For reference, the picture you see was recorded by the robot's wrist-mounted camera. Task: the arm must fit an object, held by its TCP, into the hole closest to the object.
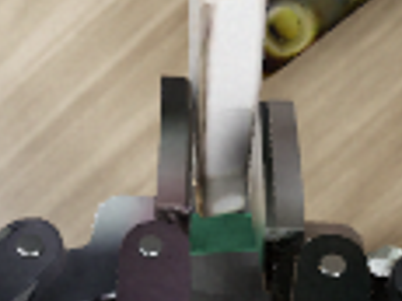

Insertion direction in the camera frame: [0.03, 0.79, 0.61]

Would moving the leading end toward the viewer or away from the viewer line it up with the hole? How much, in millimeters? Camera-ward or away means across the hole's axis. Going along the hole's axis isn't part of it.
Toward, 0.1 mm

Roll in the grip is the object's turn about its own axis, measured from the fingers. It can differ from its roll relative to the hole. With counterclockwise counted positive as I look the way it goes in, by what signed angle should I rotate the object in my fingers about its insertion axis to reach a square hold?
-21°

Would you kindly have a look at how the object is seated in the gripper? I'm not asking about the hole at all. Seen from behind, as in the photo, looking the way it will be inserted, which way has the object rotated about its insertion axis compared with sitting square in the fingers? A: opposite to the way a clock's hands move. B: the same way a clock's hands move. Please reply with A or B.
A
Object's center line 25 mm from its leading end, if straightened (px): [219, 123]
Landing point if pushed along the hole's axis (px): [220, 232]
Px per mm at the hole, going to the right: 4.1
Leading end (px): [220, 208]
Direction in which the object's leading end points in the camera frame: [-0.01, 0.78, 0.63]
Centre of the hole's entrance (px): [226, 233]

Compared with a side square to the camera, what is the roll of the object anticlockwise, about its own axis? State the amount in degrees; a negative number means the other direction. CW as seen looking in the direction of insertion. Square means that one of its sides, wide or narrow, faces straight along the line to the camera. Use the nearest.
22

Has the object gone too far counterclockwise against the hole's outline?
Yes
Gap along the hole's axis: 8.0 mm
